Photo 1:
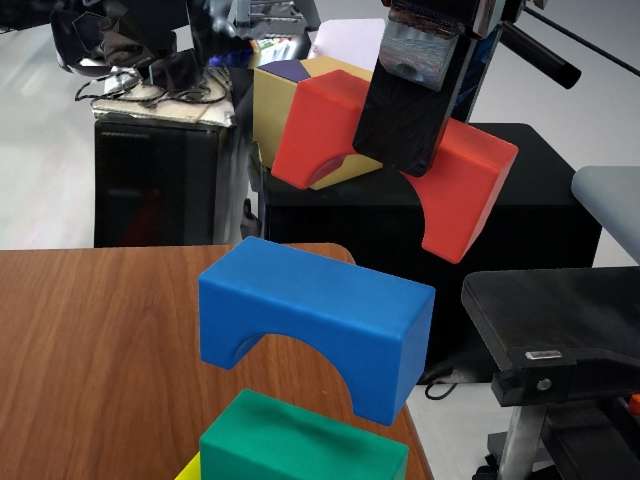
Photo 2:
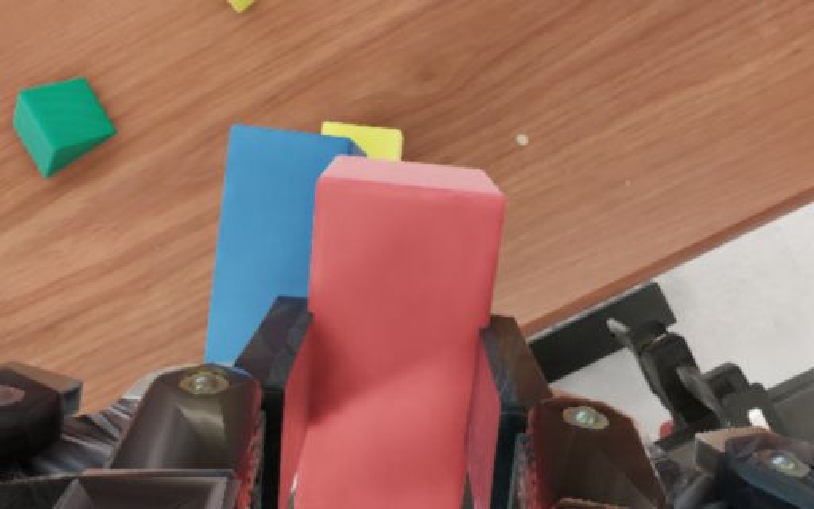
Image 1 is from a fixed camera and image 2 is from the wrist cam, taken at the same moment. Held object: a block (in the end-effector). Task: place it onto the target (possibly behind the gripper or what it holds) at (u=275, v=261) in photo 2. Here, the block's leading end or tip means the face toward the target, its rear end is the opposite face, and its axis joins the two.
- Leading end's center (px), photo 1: (377, 204)
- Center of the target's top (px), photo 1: (317, 280)
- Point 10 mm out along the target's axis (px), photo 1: (318, 248)
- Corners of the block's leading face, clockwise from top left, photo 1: (268, 175), (310, 152), (480, 233), (456, 267)
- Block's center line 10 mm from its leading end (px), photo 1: (388, 175)
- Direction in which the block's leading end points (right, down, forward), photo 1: [-0.30, 0.84, 0.45]
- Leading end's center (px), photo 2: (395, 305)
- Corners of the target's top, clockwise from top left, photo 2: (228, 121), (353, 136), (321, 399), (199, 382)
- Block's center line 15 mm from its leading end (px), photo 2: (394, 333)
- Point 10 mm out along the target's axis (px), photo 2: (262, 263)
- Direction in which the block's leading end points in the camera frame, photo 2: [-0.01, -0.27, 0.96]
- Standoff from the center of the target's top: 12 mm
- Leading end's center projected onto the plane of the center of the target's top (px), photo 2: (400, 299)
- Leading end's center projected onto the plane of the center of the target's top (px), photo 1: (373, 241)

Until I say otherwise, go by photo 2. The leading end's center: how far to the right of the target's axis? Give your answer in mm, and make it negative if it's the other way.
29

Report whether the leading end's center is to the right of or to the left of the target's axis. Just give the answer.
Right

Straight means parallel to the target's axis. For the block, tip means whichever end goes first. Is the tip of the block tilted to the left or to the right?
The tip is tilted to the left.

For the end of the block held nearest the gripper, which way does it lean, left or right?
right

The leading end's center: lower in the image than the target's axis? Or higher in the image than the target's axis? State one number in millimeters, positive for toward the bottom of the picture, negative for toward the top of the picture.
9

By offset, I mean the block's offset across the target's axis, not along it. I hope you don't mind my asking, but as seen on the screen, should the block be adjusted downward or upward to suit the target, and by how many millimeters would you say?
Upward, 9 mm

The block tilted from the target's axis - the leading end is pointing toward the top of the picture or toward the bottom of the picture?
Up

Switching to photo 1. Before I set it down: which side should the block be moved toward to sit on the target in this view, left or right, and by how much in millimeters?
Left, 15 millimeters

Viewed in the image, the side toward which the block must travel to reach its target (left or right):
Left
